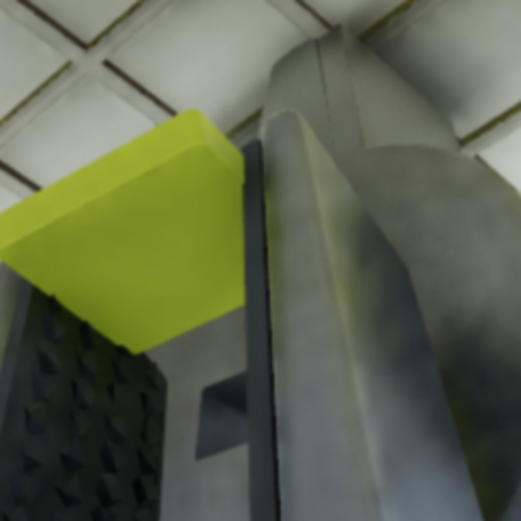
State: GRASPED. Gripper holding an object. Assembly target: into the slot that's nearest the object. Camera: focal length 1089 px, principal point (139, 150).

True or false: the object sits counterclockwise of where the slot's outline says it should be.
True.
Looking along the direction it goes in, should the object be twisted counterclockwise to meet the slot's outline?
No.
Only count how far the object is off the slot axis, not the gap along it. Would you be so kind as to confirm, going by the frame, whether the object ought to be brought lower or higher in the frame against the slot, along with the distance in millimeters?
Lower, 4.9 mm
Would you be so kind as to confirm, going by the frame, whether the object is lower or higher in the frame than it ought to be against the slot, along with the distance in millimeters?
Higher, 4.9 mm
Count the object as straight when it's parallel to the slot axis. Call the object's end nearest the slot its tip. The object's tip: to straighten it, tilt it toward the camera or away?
Toward, by 13°.
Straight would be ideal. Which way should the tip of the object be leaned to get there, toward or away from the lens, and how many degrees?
Toward the lens, 13°
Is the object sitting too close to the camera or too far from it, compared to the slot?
Too close
